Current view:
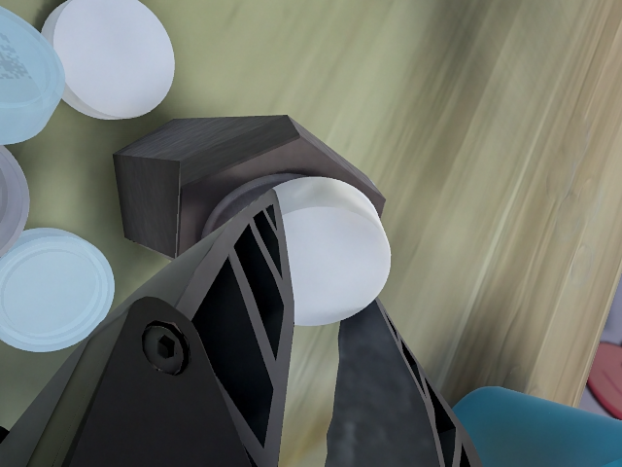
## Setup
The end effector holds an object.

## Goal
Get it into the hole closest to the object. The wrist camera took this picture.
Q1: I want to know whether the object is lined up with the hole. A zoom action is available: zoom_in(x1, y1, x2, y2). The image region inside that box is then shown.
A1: zoom_in(190, 30, 500, 340)
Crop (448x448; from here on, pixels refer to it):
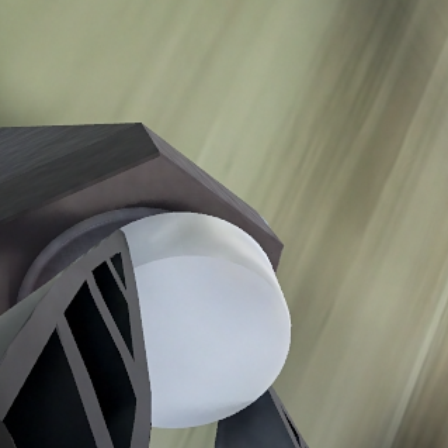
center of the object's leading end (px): [175, 302]
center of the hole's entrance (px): [132, 313]
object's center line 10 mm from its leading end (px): [182, 341]
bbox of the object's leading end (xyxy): [72, 211, 275, 380]
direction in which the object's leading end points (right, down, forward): [-0.10, -0.56, 0.82]
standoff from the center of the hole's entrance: 4.5 mm
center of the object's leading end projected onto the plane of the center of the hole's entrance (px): [168, 288]
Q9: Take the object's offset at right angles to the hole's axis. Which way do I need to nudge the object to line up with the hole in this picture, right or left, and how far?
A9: Left, 7.1 mm
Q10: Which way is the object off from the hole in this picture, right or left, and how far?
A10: Right, 7.1 mm
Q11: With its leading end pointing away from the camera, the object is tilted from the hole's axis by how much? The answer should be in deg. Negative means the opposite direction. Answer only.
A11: 0
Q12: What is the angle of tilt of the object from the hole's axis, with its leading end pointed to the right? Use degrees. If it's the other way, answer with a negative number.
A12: 8
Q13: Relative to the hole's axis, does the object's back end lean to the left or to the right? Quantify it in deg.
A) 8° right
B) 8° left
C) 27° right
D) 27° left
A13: B
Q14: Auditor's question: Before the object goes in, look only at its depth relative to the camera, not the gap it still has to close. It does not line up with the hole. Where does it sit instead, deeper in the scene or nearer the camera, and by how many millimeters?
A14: Nearer the camera, 2.0 mm
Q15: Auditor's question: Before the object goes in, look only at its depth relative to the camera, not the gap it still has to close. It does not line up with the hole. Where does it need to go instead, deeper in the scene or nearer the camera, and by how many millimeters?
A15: Deeper in the scene, 2.0 mm
